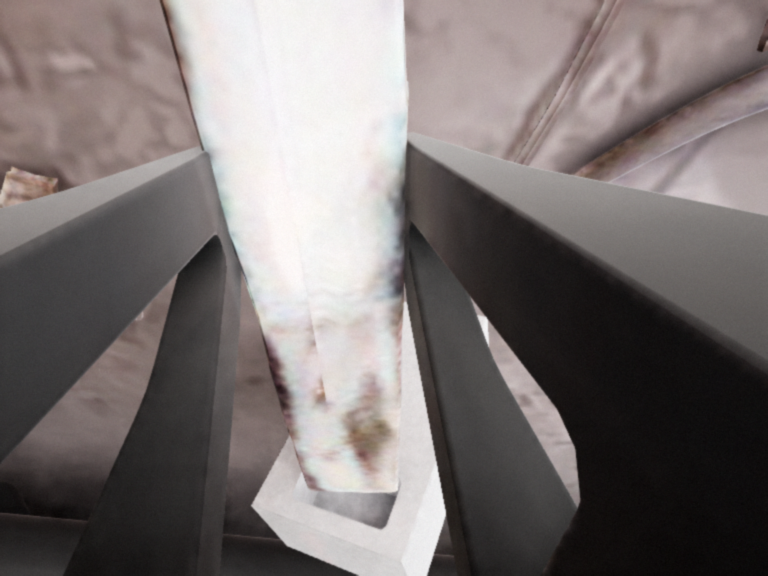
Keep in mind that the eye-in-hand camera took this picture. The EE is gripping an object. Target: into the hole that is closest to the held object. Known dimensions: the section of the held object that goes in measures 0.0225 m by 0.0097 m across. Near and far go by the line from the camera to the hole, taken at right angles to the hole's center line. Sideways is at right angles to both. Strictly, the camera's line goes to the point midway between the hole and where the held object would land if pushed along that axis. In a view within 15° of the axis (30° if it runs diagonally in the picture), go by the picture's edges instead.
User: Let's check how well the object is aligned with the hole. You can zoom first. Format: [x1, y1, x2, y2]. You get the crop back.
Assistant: [130, 106, 600, 576]
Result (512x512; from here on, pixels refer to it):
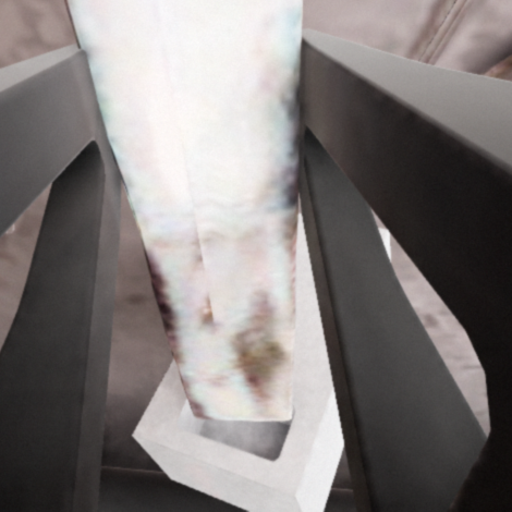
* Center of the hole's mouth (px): [235, 415]
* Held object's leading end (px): [243, 403]
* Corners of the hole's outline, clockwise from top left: [200, 372], [298, 404], [276, 464], [173, 426]
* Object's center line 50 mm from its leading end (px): [220, 255]
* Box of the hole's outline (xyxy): [173, 372, 298, 464]
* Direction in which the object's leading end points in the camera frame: [0.03, 0.73, 0.68]
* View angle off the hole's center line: 27°
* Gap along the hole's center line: 9.8 mm
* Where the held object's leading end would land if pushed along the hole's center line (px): [251, 421]
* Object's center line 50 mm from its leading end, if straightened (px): [178, 271]
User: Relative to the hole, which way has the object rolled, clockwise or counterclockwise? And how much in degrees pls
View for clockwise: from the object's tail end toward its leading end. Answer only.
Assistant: Counterclockwise, 19°
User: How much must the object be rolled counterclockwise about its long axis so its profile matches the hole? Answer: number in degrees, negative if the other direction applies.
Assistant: -19
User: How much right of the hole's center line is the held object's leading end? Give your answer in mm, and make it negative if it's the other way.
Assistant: 2.6
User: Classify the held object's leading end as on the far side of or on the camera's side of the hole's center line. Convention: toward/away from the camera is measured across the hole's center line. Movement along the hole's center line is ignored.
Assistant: Camera's side
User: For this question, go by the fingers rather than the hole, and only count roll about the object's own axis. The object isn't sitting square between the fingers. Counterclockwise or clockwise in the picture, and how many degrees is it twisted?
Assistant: Clockwise, 9°
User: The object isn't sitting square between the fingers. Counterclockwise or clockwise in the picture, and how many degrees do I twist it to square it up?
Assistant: Counterclockwise, 9°
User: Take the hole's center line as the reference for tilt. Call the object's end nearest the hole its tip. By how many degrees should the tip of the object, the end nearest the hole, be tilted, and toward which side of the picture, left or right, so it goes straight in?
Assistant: 8° to the right
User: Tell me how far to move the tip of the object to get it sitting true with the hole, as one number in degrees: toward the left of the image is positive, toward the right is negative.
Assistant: -8°
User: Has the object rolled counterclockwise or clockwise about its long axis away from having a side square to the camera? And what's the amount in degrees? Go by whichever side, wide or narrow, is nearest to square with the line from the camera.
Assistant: Clockwise, 14°
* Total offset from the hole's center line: 4.4 mm
